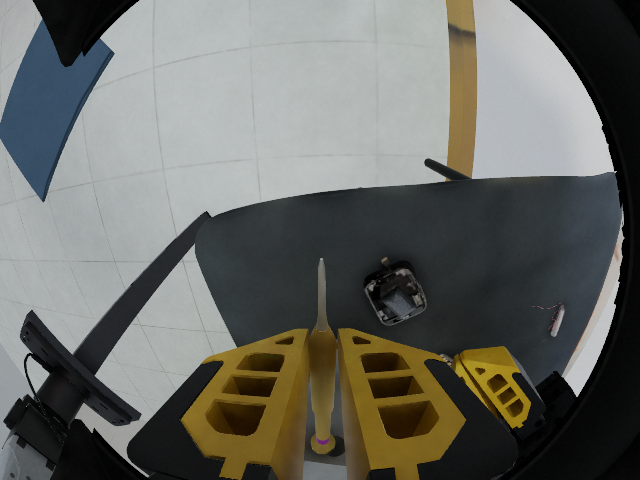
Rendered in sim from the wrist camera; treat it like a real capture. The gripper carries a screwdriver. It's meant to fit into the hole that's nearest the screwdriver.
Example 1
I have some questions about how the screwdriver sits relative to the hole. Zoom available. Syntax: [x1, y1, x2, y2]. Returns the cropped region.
[260, 380, 360, 480]
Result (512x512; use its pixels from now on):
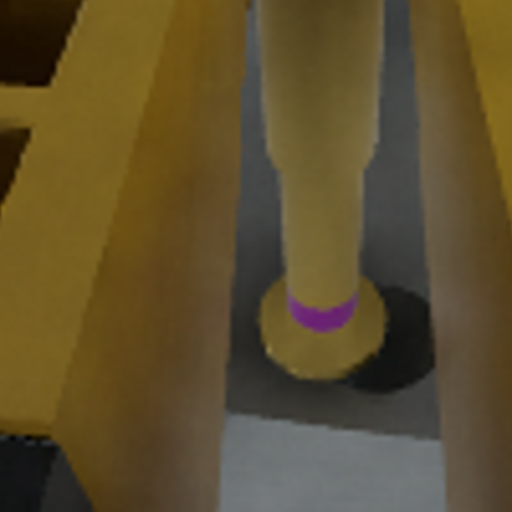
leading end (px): (322, 329)
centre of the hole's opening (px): (378, 337)
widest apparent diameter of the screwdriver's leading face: 125 px
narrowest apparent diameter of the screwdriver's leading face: 106 px
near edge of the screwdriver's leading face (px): (320, 383)
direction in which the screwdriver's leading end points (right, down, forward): [0.01, 0.88, 0.47]
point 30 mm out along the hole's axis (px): (386, 224)
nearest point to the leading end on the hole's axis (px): (379, 326)
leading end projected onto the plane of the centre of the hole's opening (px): (322, 340)
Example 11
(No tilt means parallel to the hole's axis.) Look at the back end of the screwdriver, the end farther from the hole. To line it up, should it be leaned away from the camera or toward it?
Away
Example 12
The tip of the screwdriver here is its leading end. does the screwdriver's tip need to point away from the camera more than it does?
no
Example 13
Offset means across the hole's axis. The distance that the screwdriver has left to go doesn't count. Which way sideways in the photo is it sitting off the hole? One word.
left
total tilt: 3.2°
